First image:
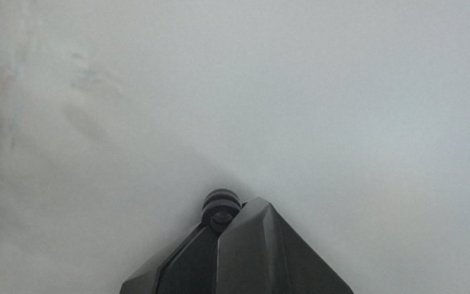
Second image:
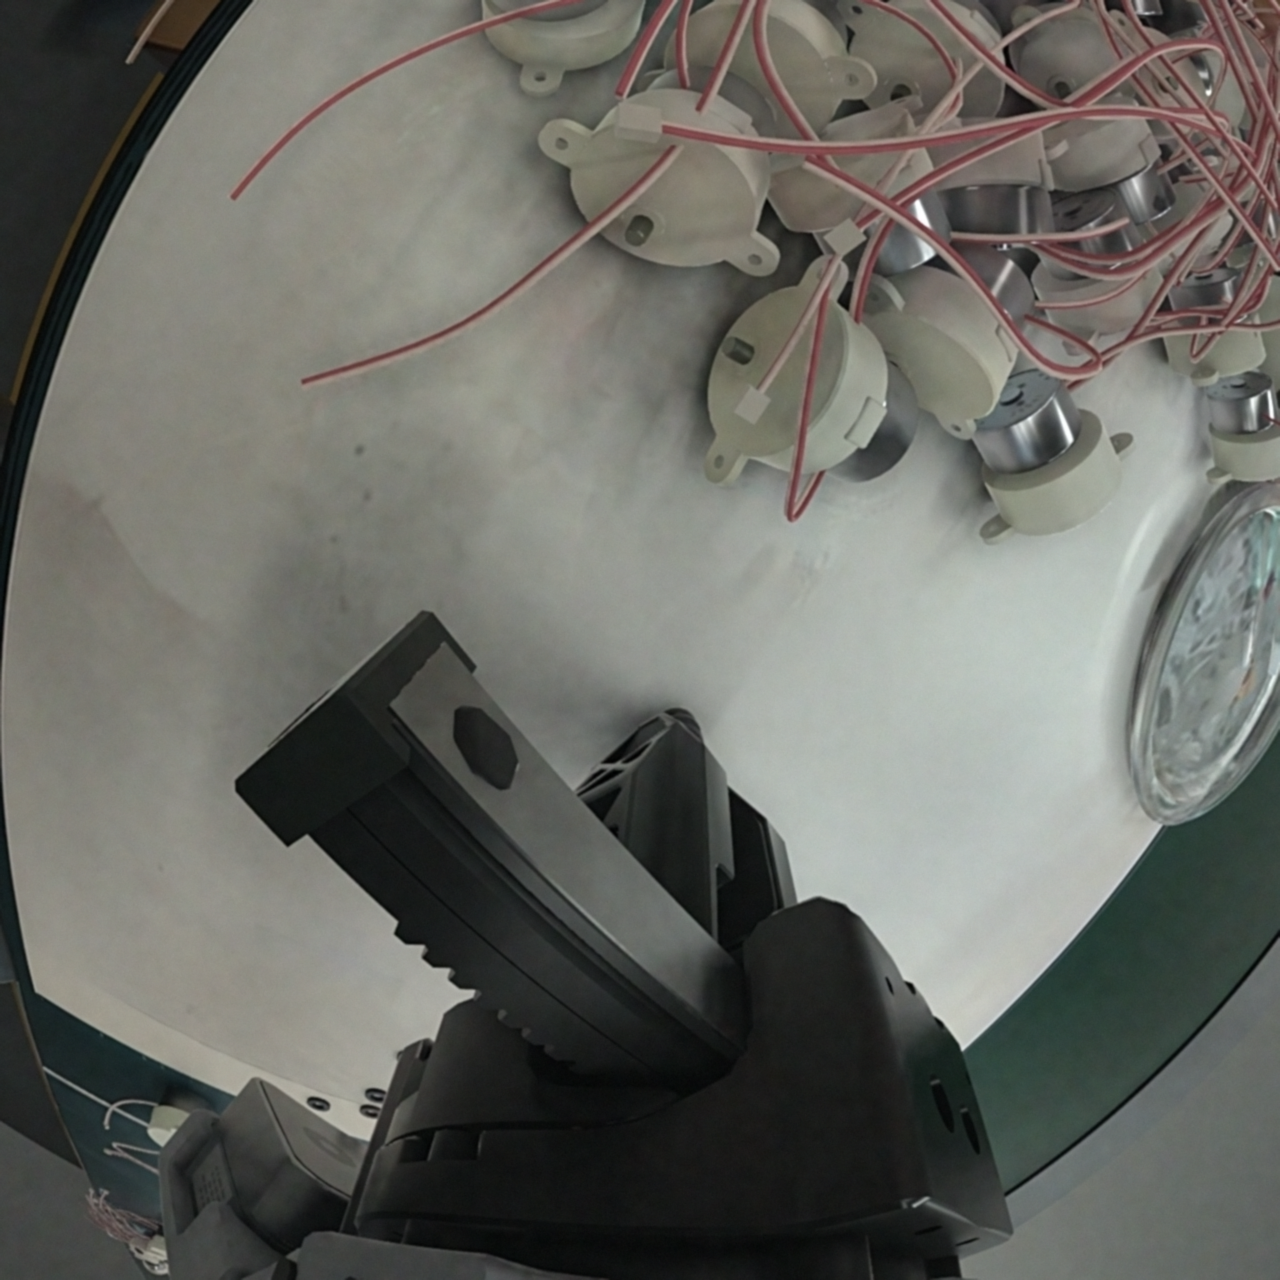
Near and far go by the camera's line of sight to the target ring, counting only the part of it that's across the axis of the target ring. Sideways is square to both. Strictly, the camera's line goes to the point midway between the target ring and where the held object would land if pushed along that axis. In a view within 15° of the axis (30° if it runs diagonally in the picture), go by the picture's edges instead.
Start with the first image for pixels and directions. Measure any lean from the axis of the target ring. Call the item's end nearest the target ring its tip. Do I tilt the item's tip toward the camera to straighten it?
No.
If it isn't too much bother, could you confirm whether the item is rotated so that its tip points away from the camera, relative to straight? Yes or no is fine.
No
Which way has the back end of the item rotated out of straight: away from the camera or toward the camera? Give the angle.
Away from the camera, 13°
